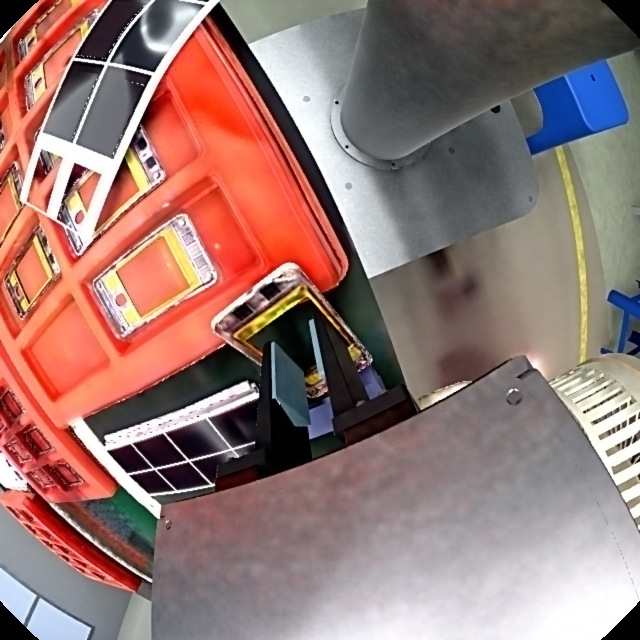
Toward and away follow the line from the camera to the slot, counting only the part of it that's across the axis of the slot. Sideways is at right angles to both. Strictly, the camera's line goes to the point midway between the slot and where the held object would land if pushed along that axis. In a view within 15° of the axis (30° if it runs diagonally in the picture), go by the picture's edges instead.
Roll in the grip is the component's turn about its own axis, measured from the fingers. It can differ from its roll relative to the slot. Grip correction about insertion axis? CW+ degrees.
+6.0°

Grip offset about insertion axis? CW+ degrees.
-6.0°

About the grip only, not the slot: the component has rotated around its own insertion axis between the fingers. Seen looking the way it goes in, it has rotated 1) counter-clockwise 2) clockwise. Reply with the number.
1

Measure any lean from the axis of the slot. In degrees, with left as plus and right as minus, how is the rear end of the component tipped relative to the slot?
+6.3°

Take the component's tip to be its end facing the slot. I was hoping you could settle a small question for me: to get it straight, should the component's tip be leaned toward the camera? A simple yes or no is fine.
Yes

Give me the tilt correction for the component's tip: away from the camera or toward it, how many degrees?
Toward the camera, 2.0°

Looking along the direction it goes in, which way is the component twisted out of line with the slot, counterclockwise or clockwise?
It's twisted 6.7° counterclockwise out of line.

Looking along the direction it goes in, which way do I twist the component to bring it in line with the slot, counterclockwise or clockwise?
Twist it 6.7° clockwise.

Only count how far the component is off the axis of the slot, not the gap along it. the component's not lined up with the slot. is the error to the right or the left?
to the right
